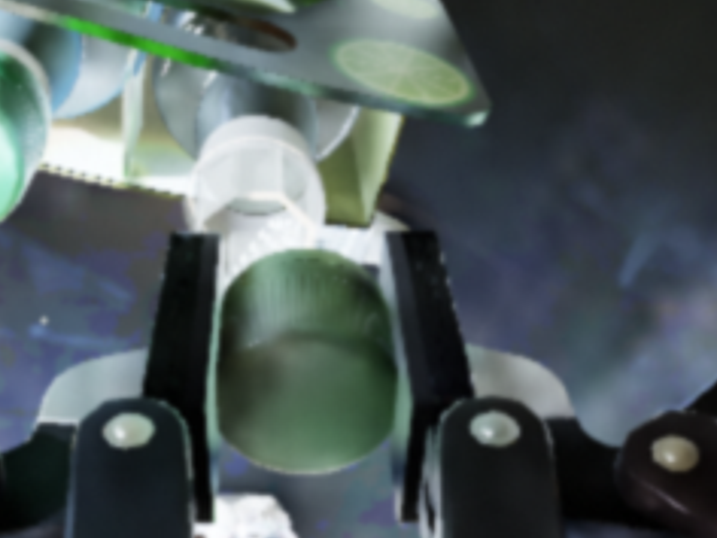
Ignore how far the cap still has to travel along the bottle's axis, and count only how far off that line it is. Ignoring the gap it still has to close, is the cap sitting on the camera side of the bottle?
No
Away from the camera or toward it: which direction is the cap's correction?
Toward the camera.
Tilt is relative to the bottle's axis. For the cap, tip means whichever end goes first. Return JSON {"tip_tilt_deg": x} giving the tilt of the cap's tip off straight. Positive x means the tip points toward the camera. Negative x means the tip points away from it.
{"tip_tilt_deg": -4}
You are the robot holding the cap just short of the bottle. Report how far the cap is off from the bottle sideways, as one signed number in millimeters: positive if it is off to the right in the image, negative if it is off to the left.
+7.7 mm
